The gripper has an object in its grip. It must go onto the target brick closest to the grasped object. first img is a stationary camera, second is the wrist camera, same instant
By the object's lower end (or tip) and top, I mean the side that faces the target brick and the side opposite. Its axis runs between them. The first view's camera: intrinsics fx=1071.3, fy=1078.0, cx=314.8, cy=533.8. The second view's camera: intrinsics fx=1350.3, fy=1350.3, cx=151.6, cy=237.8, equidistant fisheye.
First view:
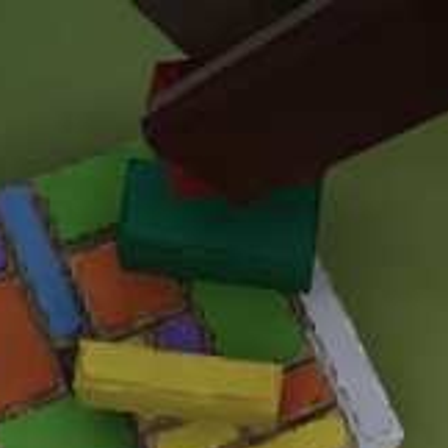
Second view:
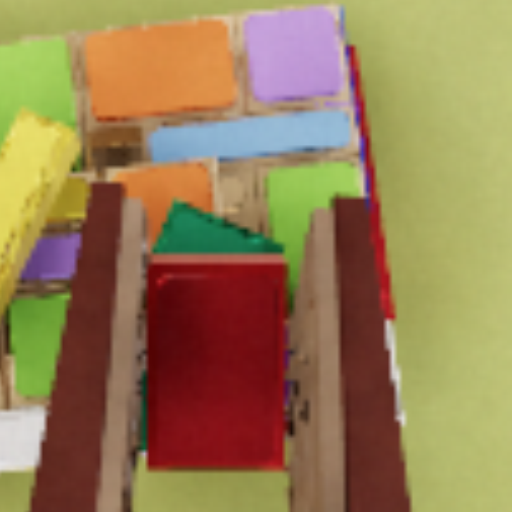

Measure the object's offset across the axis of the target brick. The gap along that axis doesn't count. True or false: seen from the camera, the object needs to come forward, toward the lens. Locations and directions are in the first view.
True
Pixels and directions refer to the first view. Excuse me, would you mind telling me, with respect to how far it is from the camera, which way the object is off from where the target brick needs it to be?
Too far from the camera
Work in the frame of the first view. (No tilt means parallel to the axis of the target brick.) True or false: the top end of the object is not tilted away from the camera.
False
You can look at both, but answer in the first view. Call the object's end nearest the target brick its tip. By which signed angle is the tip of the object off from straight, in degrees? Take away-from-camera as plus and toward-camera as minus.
-4.9°
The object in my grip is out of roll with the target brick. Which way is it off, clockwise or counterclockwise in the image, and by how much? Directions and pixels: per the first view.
Counterclockwise, by 23.8°.
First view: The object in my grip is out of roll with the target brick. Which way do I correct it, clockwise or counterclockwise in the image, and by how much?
Clockwise, by 23.8°.
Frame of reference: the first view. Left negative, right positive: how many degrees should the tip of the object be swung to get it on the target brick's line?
14.6°
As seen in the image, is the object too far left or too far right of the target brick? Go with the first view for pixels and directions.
Too far right
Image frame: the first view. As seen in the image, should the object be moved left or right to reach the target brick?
Left
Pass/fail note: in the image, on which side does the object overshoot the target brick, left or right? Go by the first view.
Right
